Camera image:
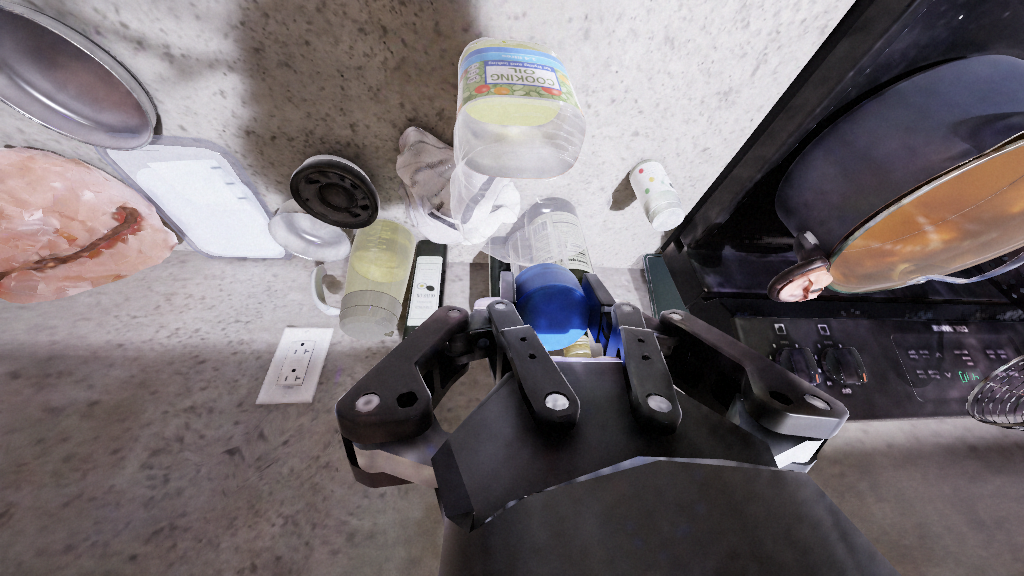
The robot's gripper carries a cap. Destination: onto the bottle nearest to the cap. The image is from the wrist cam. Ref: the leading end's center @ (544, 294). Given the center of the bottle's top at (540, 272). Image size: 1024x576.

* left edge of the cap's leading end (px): (508, 300)

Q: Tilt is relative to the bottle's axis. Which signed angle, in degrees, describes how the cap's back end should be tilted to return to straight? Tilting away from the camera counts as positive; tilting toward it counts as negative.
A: +26°

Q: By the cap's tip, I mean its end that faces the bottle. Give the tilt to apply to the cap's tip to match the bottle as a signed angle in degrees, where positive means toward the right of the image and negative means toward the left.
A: +3°

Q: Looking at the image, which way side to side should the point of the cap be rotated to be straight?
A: Right
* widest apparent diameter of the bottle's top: 59 px
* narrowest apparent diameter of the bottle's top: 35 px
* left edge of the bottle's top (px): (511, 276)
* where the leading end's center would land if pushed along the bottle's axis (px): (540, 272)
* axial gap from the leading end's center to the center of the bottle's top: 16 mm
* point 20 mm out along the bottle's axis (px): (544, 299)
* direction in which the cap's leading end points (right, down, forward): [-0.04, -0.50, 0.87]
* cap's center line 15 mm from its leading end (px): (547, 308)
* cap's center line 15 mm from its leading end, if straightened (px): (547, 316)
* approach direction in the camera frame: [-0.06, -0.83, 0.56]
